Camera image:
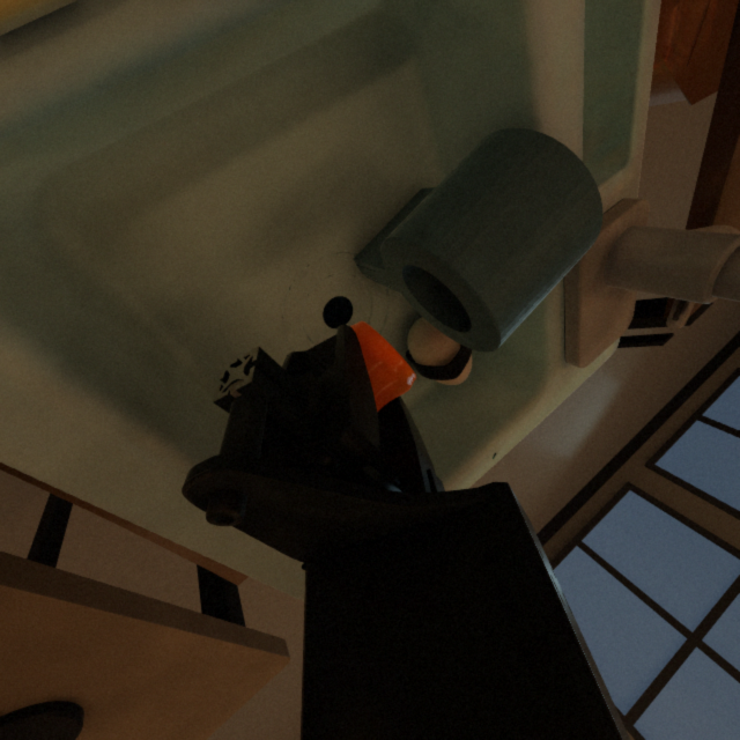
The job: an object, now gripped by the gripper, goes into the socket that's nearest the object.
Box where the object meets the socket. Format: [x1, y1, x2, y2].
[350, 230, 550, 430]
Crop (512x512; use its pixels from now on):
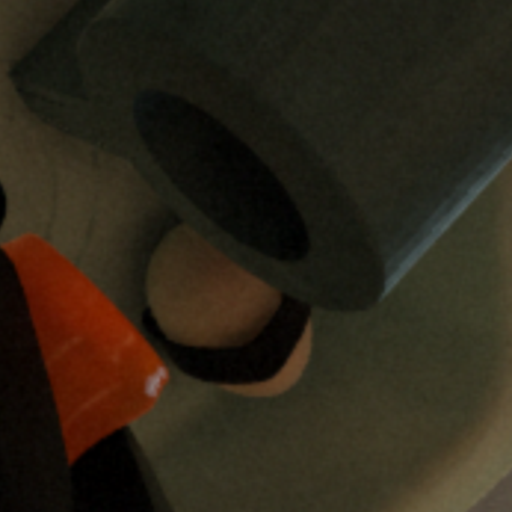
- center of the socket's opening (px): (217, 180)
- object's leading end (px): (103, 300)
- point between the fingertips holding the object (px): (6, 370)
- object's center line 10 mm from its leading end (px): (54, 348)
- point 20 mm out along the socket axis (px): (126, 276)
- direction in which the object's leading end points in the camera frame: [0.71, -0.70, 0.00]
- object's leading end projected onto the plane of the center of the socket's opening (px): (219, 177)
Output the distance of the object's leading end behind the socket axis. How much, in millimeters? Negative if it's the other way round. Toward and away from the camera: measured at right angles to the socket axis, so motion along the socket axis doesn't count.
-1.5
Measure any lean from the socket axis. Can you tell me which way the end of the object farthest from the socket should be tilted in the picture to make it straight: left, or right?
Right
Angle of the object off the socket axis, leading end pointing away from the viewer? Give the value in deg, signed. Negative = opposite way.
-3
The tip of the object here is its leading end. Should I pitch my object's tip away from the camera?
Yes.
